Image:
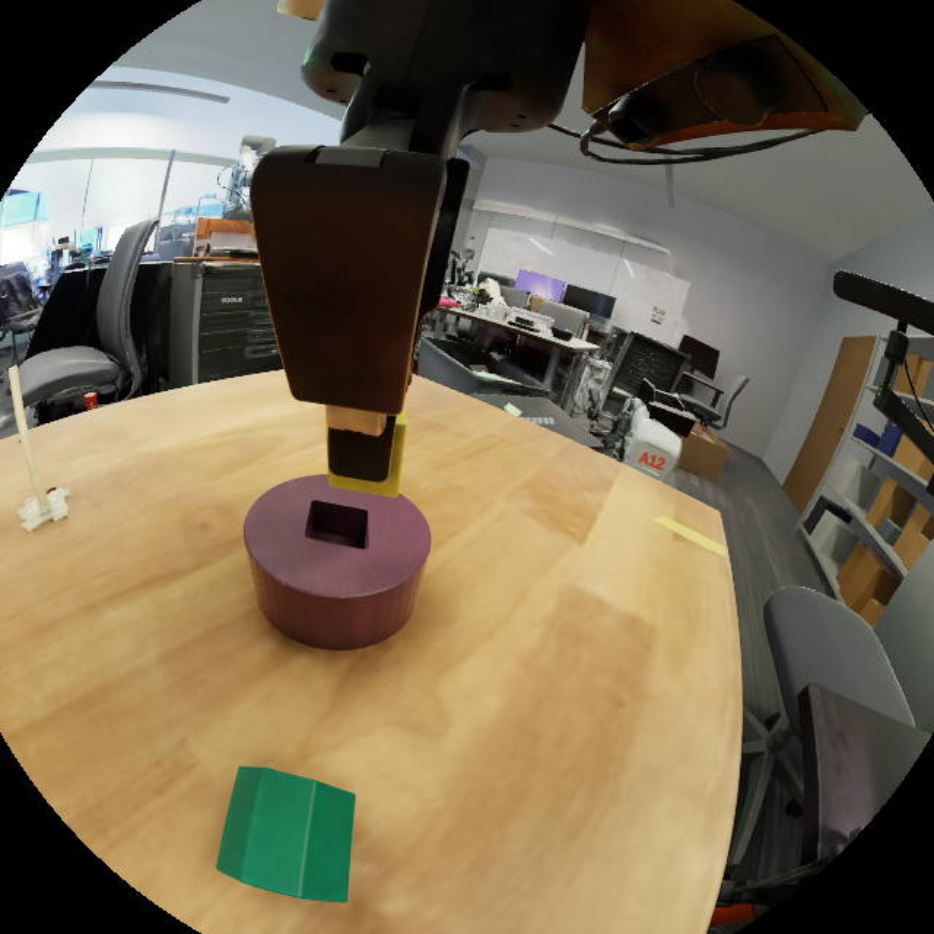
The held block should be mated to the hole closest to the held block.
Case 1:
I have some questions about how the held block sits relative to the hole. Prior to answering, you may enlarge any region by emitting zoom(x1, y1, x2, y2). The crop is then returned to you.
zoom(240, 410, 450, 620)
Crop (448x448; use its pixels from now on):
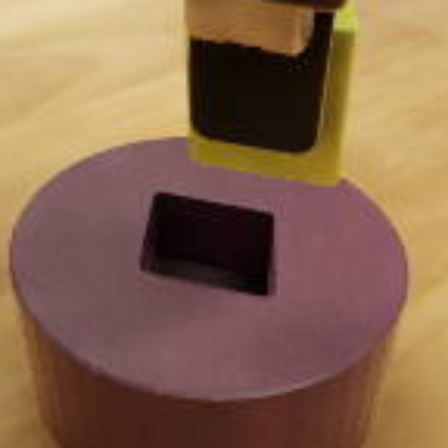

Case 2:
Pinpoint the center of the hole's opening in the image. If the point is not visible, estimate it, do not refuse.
[210, 241]

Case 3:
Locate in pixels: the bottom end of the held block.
[265, 127]

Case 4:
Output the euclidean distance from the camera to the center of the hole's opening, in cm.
18.2 cm

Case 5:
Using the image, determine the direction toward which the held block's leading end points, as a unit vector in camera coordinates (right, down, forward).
[-0.21, 0.77, 0.61]

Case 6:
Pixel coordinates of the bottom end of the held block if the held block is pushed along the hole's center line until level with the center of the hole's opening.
[252, 263]

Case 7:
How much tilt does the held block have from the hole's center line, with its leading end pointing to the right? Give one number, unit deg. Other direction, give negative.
3.4

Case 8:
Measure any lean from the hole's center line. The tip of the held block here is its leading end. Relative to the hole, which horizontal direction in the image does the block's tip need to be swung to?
Left

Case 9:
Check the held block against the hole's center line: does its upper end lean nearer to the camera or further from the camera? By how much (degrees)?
nearer, 10.1°

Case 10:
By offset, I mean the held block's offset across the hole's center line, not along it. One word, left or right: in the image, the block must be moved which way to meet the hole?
left

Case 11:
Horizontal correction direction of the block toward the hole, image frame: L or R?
L

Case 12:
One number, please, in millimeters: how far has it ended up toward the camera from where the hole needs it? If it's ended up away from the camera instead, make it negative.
+6.6 mm

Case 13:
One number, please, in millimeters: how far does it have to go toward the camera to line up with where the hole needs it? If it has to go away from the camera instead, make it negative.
-6.6 mm

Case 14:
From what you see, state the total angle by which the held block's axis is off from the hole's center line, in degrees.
10.6°
